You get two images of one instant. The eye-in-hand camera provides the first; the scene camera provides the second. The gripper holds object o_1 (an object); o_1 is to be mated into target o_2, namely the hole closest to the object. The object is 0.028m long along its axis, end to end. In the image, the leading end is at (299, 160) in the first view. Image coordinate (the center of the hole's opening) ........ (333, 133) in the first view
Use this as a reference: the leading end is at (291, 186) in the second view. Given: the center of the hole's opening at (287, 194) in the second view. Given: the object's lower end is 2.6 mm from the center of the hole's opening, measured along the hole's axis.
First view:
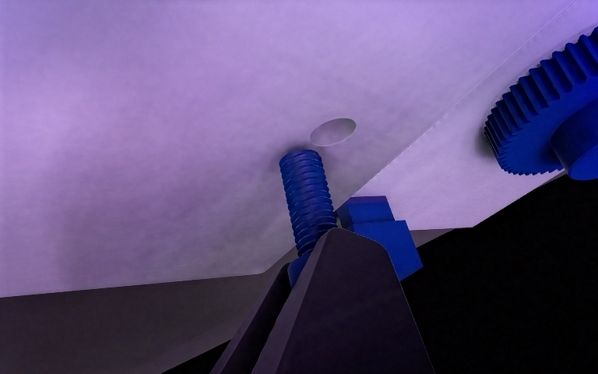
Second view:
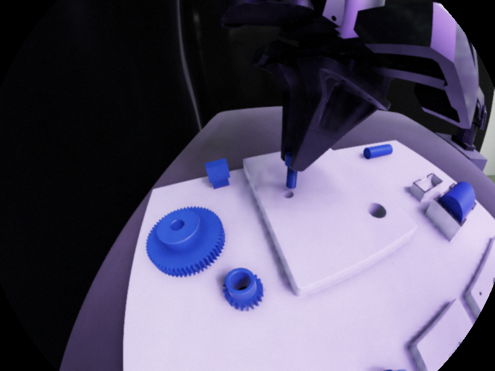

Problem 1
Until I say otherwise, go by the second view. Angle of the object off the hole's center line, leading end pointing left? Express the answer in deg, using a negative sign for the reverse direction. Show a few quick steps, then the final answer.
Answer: Leading end at (291, 186)
10 mm back along its center line: (291, 175)
If it were straight, that would be at (291, 176)
The difference has a component of 0.5 px right
At about 1.26 px/mm, that's 0.5 / 1.26 = 0.4 mm
Its tail end leans asin(0.4 / 10) = 2° that way, so its leading end points left
Answer: 2
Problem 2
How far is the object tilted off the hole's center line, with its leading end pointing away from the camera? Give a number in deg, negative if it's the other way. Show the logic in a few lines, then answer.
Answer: If it were straight, the object would be seen about 53° from end-on
It's seen about 56° from end-on
Its tail end leans 56 - 53 = 3° away from the camera, so its leading end points towards the camera
Answer: -3
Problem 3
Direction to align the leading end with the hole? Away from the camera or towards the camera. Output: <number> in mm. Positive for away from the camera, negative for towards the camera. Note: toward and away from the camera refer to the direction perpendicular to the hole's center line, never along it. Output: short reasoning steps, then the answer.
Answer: The second view: leading end at (291, 186), hole at (287, 194)
The first view: leading end at (299, 160), hole at (333, 133)
Let g be the gap along the axis, d the offset away from the second view's camera, and s the offset to the right in the second view
s ≈ 2.3 mm
In the second view it looks 6.7 mm out along the axis: 0.77 g + 0.64 d - 0.01 s = 6.7
In the first view it looks -7.6 mm across the axis (right is positive): -0.93 d - 0.38 s = -7.6
Solving: g = 2.7 mm, d = 7.2 mm
Answer: -7.2
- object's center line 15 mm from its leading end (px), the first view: (317, 232)
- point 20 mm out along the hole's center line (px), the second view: (288, 173)
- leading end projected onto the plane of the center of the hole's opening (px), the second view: (290, 188)
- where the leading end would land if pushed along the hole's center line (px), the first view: (296, 148)
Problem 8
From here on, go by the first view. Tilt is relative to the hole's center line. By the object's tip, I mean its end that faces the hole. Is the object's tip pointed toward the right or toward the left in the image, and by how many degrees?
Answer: Toward the right, 3°
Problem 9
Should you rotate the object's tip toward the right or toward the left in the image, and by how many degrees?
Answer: Toward the left, 3°
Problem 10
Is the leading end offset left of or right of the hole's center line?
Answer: left
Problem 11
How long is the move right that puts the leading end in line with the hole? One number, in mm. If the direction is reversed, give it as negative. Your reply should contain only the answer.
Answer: 7.6
